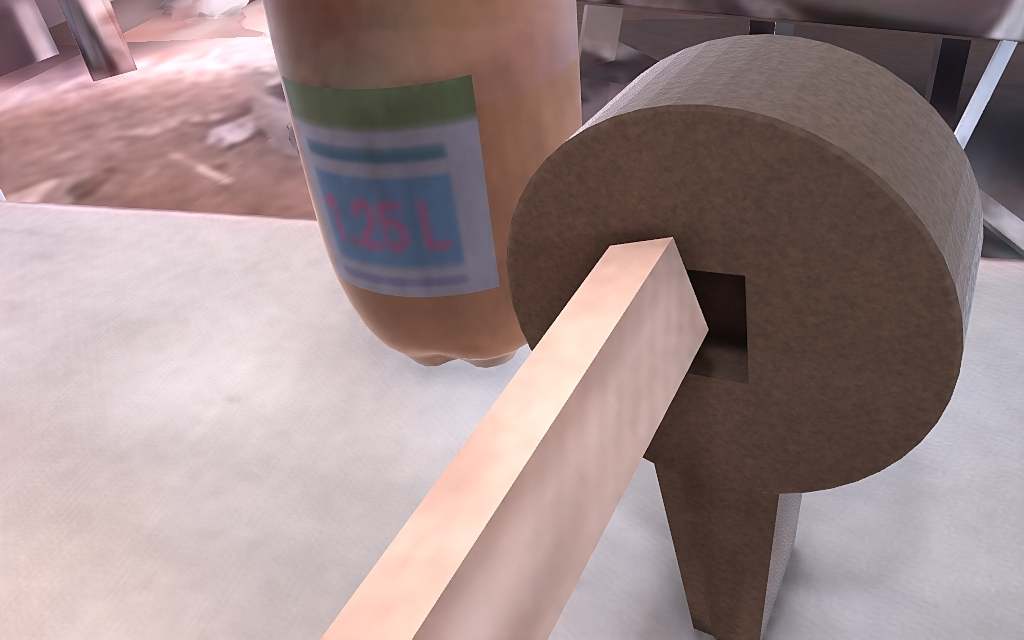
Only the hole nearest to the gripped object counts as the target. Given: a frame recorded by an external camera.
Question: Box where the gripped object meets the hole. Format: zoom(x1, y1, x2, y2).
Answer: zoom(390, 40, 950, 600)
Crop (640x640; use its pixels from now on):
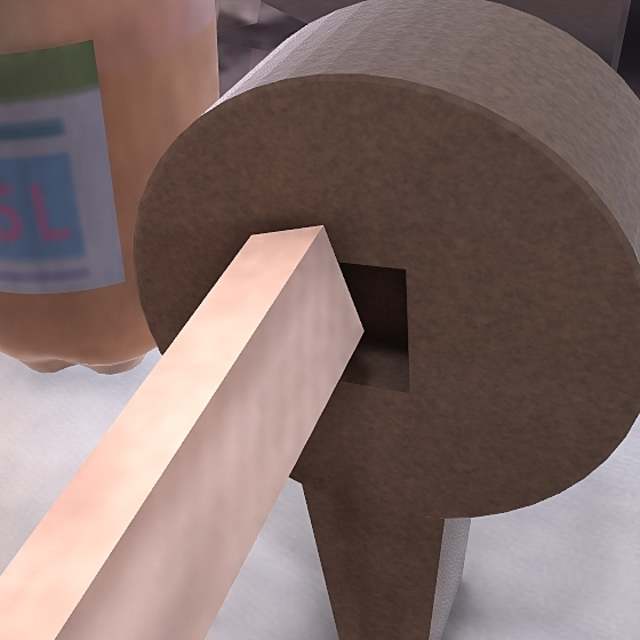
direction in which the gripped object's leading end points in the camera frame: [0.48, -0.60, 0.65]

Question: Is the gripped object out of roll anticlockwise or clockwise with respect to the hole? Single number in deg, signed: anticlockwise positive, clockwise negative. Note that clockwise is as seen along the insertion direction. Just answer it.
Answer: 14

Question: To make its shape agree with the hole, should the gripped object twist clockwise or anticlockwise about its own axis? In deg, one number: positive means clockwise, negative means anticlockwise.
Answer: 14
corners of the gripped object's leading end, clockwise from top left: [251, 235], [323, 225], [364, 331], [294, 335]
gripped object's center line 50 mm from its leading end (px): [153, 531]
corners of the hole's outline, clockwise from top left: [302, 258], [405, 269], [410, 393], [314, 376]
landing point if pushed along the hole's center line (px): [312, 276]
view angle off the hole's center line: 40 degrees
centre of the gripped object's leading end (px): [307, 283]
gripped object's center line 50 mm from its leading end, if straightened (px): [147, 513]

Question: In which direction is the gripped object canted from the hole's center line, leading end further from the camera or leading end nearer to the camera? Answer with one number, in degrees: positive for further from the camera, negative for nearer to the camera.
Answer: -3

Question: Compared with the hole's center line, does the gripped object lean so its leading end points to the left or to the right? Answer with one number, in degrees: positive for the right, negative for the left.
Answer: -2

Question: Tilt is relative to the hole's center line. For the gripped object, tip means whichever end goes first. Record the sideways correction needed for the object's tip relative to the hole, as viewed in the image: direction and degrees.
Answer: Right, 2°
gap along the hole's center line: 1.9 mm

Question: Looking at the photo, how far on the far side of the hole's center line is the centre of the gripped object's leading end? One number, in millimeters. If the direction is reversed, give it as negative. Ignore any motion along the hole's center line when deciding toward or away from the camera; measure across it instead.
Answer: -3.8

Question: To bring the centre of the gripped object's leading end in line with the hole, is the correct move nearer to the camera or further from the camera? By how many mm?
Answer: further, 3.8 mm
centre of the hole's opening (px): [357, 326]
